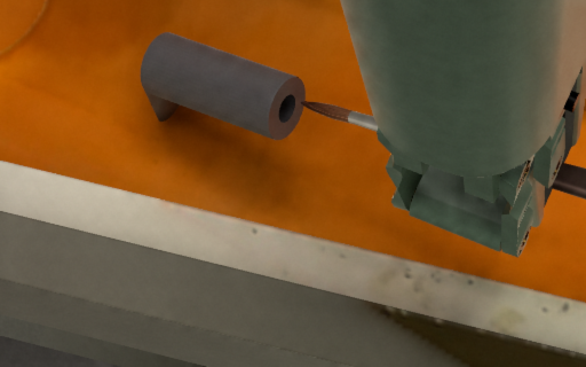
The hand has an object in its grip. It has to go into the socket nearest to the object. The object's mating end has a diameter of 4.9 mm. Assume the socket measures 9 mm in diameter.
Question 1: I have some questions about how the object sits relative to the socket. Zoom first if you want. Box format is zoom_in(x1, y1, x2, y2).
zoom_in(260, 50, 400, 190)
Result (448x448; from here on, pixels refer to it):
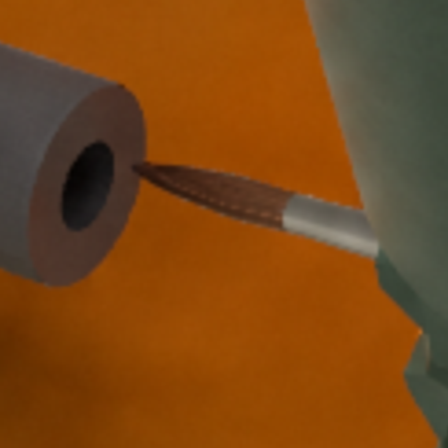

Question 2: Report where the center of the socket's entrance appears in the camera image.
[87, 186]

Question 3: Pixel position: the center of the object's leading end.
[133, 167]

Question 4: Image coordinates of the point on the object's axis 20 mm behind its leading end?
[306, 216]

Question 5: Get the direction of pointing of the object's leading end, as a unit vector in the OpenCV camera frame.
[-0.80, -0.26, 0.54]

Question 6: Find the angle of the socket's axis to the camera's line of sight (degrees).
61°

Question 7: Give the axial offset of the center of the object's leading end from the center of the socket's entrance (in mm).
1.8 mm

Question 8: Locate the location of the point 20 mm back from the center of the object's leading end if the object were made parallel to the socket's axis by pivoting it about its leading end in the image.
[311, 230]

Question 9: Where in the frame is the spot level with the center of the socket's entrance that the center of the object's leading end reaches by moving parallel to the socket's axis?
[117, 161]

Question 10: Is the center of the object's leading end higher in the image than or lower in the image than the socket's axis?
Higher

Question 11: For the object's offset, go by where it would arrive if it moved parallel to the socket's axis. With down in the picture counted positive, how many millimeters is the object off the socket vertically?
-3.2 mm

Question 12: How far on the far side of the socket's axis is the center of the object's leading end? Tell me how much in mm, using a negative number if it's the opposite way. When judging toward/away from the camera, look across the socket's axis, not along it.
+3.9

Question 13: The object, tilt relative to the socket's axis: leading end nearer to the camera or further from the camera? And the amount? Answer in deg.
Further, 5°

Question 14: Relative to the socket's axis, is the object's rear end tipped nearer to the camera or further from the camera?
Nearer

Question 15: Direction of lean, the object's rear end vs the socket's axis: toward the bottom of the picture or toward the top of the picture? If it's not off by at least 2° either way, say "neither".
Up
